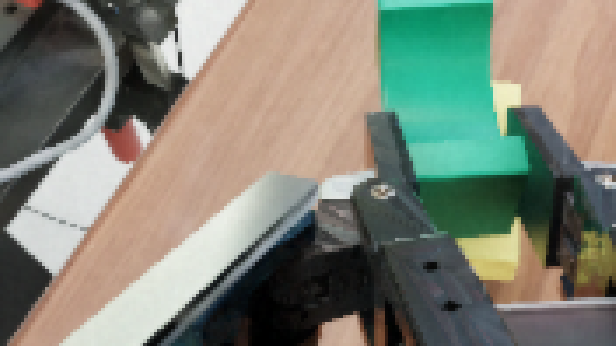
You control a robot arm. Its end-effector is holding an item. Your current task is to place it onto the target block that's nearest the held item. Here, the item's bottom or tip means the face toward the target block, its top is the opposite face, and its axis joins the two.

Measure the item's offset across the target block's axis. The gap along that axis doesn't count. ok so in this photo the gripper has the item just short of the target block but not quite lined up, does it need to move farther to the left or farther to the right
farther to the right

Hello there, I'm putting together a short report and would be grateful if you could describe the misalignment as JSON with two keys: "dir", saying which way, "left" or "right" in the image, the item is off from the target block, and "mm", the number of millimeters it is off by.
{"dir": "left", "mm": 10.2}

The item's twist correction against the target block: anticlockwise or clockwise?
The twist correction is clockwise.

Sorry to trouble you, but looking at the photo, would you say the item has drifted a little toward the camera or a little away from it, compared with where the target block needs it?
toward

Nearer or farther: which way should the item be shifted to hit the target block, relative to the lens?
Farther

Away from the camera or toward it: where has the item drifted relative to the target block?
Toward it
